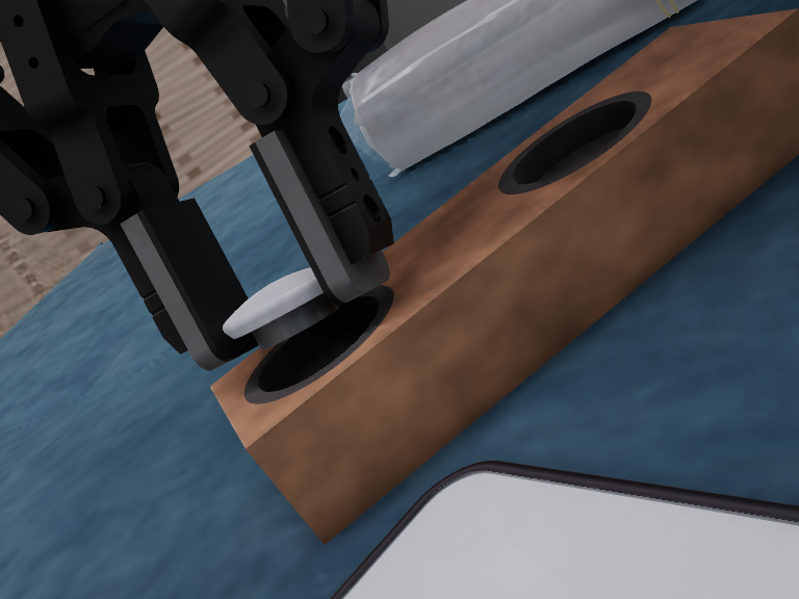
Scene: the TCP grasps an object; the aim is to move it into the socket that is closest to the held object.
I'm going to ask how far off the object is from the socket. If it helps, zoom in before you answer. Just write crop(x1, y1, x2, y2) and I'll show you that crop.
crop(210, 250, 440, 480)
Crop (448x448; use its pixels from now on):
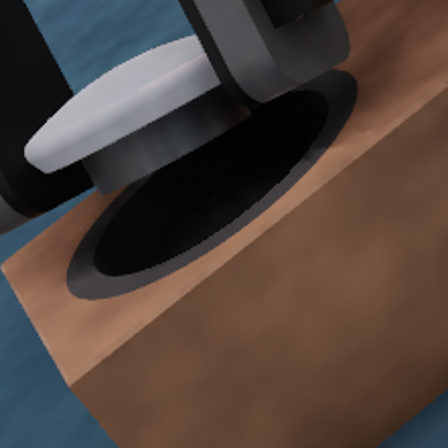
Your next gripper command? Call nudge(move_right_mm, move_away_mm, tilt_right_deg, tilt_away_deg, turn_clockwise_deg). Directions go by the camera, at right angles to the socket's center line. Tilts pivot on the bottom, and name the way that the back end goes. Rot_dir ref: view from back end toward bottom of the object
nudge(1.3, 1.1, -8, -13, 0)
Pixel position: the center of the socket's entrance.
[210, 180]
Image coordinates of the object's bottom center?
[175, 154]
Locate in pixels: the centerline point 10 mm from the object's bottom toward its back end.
[133, 76]
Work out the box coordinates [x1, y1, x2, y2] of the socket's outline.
[93, 89, 329, 275]
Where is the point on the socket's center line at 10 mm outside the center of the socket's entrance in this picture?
[159, 113]
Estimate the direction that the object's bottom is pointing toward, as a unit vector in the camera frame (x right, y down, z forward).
[0.47, 0.88, 0.08]
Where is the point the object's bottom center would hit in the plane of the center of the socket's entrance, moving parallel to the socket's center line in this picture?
[202, 189]
